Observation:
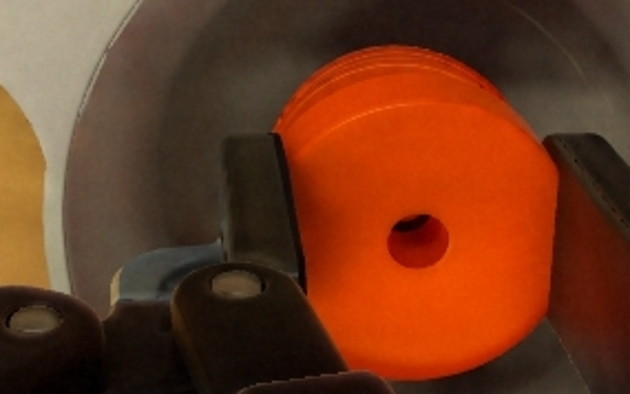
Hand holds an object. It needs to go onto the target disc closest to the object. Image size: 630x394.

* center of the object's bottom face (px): [402, 209]
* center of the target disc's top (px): [399, 198]
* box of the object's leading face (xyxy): [253, 70, 553, 340]
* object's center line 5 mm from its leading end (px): [409, 228]
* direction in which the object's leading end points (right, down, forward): [0.04, -0.32, 0.95]
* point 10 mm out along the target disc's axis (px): [401, 209]

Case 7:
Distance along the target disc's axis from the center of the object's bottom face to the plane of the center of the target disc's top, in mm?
Hard to tell when looking along the axis: about 0 to 18 mm. A side view would help.
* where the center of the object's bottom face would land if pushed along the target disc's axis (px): [400, 198]
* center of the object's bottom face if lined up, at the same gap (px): [401, 210]

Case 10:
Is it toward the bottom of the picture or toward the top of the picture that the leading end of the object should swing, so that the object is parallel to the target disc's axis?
down

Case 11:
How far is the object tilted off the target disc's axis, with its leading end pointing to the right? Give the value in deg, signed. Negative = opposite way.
-7.7
